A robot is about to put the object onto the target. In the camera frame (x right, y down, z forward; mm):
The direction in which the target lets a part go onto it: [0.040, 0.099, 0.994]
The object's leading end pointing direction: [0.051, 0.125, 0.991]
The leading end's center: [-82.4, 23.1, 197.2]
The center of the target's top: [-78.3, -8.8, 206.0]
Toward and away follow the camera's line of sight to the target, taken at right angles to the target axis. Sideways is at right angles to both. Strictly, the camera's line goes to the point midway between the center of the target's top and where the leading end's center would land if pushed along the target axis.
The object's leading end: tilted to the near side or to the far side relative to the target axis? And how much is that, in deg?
1 degree to the near side

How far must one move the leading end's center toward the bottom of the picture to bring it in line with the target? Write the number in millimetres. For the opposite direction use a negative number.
-33

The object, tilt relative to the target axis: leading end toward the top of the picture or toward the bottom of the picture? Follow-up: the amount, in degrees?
1 degree down
